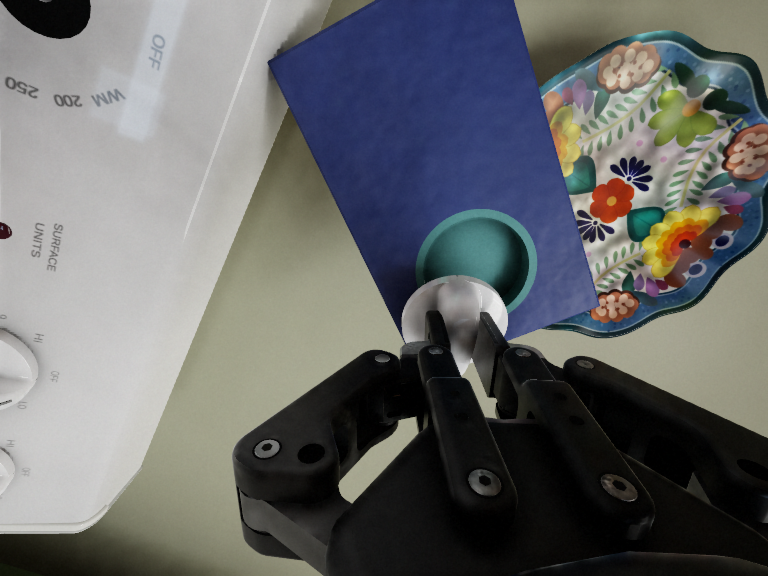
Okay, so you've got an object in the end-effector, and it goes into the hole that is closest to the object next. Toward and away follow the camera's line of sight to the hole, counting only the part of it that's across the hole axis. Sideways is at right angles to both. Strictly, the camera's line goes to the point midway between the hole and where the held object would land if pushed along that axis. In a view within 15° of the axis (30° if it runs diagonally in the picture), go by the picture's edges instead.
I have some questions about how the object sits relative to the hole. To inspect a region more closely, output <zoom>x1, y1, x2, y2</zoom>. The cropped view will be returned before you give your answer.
<zoom>320, 140, 640, 460</zoom>
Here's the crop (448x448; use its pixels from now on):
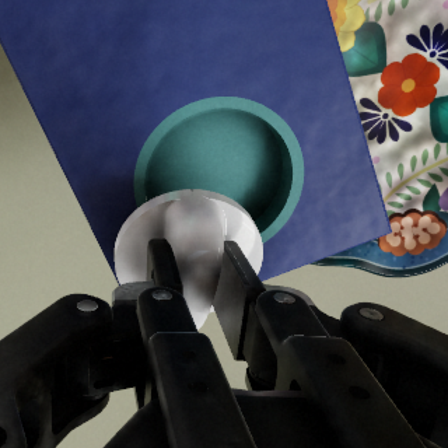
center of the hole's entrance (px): (218, 182)
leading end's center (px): (185, 252)
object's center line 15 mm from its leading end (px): (192, 279)
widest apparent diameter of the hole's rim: 151 px
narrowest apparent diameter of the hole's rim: 137 px
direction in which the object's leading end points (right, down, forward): [0.01, -0.50, 0.87]
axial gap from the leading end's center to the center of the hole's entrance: 9 mm
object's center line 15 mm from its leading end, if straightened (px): (193, 271)
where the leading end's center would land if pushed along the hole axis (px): (181, 242)

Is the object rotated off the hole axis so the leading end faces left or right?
right

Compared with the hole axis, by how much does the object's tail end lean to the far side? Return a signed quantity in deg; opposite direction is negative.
+9

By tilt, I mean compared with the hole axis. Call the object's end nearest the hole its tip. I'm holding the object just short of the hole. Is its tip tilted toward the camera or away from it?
Toward the camera.

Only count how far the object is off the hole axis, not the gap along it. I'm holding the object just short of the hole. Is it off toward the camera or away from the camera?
It's off away from the camera.

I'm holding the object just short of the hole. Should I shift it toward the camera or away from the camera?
I should shift it toward the camera.

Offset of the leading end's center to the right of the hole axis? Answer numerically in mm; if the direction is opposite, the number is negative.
-21

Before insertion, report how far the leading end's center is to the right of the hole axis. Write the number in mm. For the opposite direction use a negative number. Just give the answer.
-21
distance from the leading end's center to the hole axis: 26 mm
